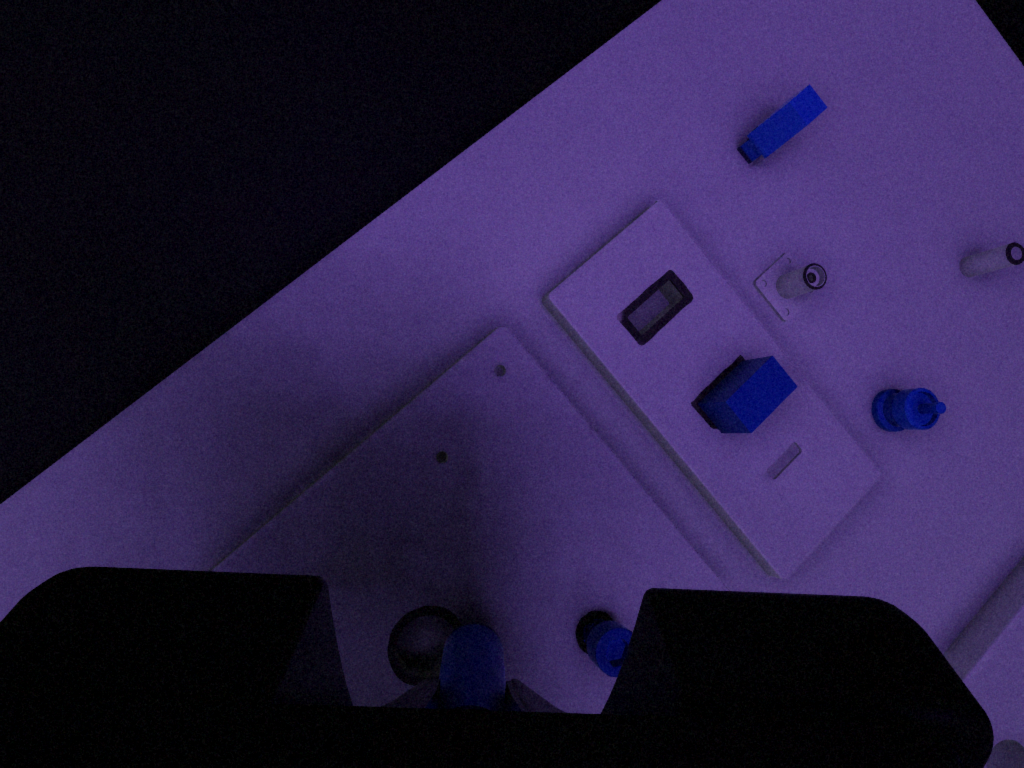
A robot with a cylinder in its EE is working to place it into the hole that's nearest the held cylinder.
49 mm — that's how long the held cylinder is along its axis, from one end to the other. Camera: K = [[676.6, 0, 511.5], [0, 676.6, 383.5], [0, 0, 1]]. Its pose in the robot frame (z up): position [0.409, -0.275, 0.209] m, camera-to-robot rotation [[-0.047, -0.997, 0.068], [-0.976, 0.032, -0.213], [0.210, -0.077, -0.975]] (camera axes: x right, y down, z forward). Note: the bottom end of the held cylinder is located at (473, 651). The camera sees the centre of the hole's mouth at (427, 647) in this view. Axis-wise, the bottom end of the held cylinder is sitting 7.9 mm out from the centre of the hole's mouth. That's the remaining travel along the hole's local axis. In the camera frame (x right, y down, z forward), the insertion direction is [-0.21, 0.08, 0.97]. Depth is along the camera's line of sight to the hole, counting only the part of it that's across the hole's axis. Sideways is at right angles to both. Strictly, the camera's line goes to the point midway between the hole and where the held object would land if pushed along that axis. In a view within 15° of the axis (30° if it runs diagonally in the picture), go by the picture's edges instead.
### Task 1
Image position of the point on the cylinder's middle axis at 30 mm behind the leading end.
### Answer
(471, 701)

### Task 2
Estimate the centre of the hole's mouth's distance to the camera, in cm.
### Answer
20.3 cm

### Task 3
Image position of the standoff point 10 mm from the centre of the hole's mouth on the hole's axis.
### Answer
(431, 658)

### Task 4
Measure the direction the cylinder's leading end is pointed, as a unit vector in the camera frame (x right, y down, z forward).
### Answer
[-0.04, 0.01, 1.00]

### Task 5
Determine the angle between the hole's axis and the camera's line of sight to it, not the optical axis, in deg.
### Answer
17.4°

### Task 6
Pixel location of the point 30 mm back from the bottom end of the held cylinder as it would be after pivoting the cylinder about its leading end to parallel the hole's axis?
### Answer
(493, 692)

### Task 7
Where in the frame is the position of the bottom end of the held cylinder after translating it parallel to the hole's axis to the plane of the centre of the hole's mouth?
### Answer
(469, 642)

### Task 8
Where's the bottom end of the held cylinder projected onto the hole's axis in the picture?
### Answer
(430, 656)

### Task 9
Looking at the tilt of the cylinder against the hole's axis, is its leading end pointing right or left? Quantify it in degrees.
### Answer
Right, 10.4°

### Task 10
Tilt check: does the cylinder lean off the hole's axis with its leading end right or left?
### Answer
Right

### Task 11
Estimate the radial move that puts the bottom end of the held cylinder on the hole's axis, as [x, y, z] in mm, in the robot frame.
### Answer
[0.1, 11.6, 0.0]

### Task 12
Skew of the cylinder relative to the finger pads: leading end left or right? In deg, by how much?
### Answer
0.0°

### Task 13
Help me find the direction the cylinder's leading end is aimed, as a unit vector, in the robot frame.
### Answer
[0.06, -0.17, -0.98]

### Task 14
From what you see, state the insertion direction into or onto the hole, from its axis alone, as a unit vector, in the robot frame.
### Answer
[0.00, 0.00, -1.00]
